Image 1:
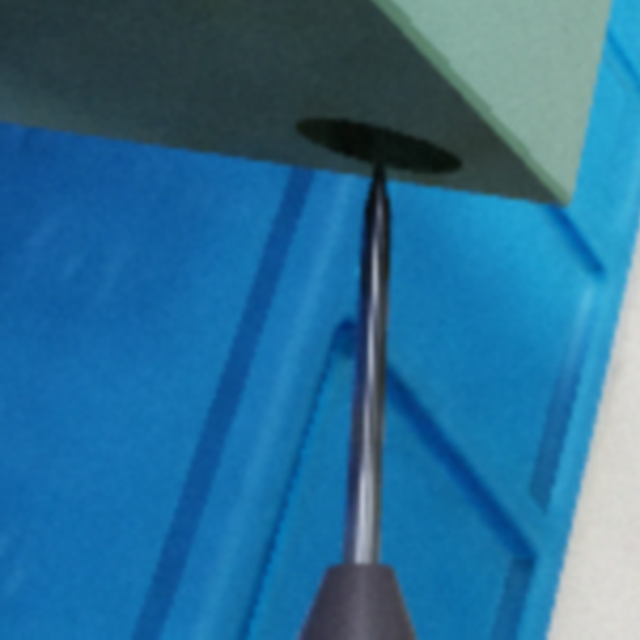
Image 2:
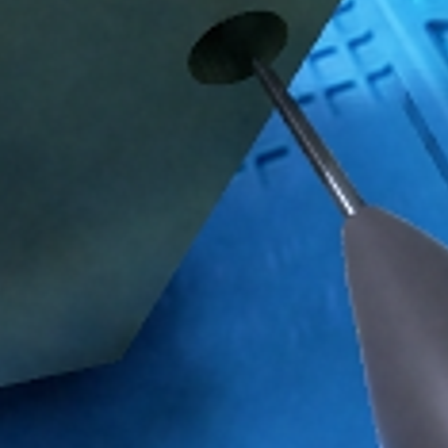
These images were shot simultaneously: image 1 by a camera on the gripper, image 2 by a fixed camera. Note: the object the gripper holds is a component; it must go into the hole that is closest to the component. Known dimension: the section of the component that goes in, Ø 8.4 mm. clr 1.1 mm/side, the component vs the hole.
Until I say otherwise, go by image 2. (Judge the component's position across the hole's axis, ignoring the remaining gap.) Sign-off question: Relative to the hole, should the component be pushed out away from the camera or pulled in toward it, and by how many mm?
In toward the camera, 1.4 mm

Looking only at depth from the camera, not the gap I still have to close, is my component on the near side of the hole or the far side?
It's on the far side.

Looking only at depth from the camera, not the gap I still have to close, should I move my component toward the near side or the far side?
Toward the near side.

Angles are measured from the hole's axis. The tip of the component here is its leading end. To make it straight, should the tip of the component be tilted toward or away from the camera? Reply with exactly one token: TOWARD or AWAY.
TOWARD

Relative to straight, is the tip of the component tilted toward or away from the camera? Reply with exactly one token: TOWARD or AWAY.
AWAY

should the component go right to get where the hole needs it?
no
